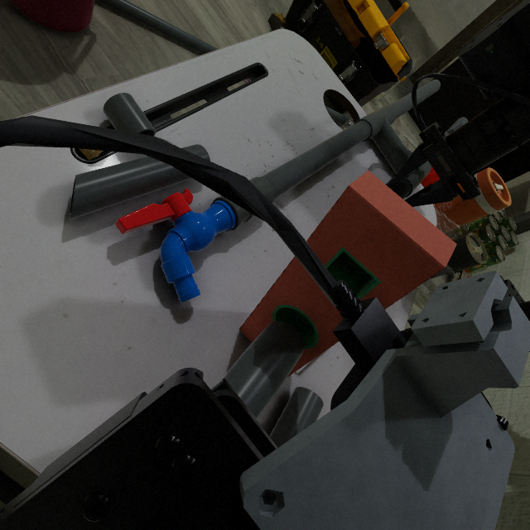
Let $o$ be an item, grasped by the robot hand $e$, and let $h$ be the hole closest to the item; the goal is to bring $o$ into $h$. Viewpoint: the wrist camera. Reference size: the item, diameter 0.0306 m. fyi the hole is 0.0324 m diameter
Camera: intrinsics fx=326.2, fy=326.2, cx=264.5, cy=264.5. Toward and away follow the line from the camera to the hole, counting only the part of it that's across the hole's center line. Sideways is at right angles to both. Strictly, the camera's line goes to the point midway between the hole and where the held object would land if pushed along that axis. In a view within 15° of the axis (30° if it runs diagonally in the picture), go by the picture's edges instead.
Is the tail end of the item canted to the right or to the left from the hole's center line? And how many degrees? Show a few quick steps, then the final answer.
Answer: Leading end at (285, 338)
50 mm back along its center line: (244, 392)
If it were straight, that would be at (238, 392)
The difference has a component of 4.3 px to the right
At about 1.75 px/mm, that's 4.3 / 1.75 = 2.5 mm
Its tail end leans asin(2.5 / 50) = 3° that way, so its leading end points to the left
Answer: 3 degrees right
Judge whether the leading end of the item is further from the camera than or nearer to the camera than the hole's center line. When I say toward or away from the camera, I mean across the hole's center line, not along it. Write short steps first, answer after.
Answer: Leading end at (285, 338), hole at (294, 327)
Gap along the axis ≈ 8.3 mm
Pushed straight in, it lands at (292, 331)
Its miss has a component of 4.9 px further from the camera
Scale that way ≈ 0.84 px/mm
Offset = 4.9 / 0.84 = 5.8 mm
Answer: further
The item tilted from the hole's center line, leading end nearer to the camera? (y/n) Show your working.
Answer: If it were straight, the item would be seen about 56° from end-on
It's seen about 51° from end-on
Its tail end leans 56 - 51 = 5° nearer to the camera, so its leading end points further from the camera
Answer: no
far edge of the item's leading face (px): (276, 348)
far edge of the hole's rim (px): (285, 336)
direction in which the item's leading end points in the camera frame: [0.52, -0.46, 0.72]
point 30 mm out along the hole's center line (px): (269, 355)
